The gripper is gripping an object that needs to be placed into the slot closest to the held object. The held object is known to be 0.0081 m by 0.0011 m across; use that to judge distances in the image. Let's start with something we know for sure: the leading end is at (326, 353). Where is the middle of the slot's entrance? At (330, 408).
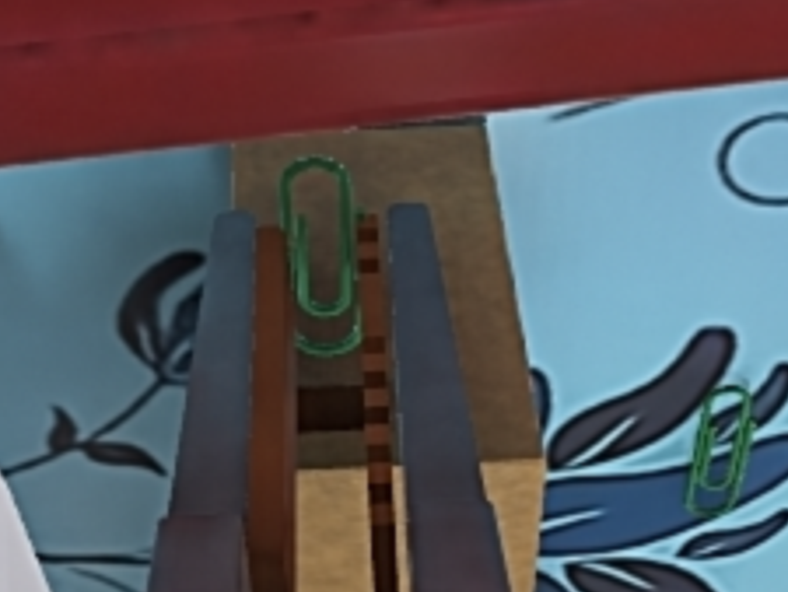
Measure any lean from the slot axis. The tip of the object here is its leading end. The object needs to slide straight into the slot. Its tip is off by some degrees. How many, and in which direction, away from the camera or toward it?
3.8 degrees, away from the camera.
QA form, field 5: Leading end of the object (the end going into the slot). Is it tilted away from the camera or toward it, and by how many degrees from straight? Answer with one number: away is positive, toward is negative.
3.8°
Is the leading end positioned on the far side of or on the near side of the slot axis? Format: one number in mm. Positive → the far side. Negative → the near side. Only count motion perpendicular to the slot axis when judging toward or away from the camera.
1.9
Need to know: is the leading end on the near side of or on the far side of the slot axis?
Far side
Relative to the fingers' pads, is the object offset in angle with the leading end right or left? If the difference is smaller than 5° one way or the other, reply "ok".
ok
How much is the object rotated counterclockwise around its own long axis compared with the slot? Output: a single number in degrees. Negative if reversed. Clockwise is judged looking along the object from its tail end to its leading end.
-2.8
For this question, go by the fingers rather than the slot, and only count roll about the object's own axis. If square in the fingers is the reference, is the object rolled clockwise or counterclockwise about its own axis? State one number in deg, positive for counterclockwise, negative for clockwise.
-1.4
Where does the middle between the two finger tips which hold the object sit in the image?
(325, 272)
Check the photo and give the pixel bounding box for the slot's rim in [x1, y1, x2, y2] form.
[268, 383, 393, 434]
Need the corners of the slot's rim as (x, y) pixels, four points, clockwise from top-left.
(268, 389), (389, 383), (393, 428), (269, 434)
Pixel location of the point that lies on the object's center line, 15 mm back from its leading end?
(324, 258)
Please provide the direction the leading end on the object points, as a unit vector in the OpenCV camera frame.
[0.01, 0.78, 0.62]
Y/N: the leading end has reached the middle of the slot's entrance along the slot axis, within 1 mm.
No
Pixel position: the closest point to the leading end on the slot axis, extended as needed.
(330, 368)
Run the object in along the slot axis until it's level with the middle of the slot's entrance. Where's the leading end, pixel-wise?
(326, 394)
